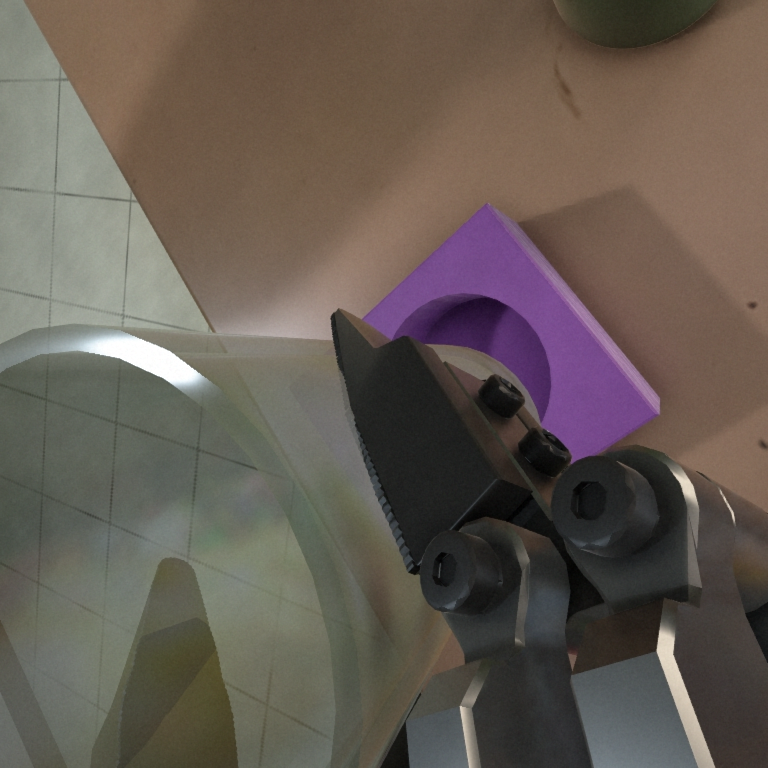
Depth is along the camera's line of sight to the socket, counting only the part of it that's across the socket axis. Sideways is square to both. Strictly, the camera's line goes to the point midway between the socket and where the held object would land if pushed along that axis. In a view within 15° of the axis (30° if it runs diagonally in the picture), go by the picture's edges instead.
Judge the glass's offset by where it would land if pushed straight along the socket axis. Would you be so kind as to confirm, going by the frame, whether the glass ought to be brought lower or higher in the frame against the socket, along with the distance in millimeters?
Higher, 17.0 mm

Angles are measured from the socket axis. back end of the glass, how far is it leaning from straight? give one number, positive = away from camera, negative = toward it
-2°
